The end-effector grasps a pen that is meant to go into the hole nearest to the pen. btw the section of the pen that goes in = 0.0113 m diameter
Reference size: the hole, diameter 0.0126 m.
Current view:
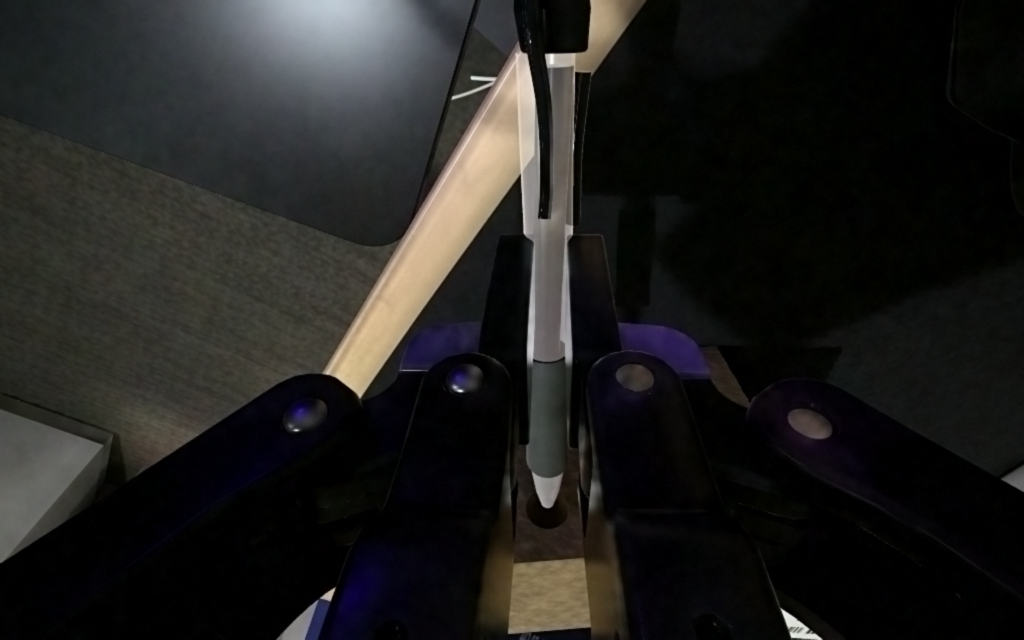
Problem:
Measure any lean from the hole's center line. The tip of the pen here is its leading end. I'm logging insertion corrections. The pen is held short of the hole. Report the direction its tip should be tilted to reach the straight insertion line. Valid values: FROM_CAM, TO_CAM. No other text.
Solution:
FROM_CAM
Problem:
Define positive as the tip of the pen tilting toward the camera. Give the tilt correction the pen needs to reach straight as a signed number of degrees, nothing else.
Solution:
-7
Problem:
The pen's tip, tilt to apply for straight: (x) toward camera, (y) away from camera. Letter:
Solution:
y
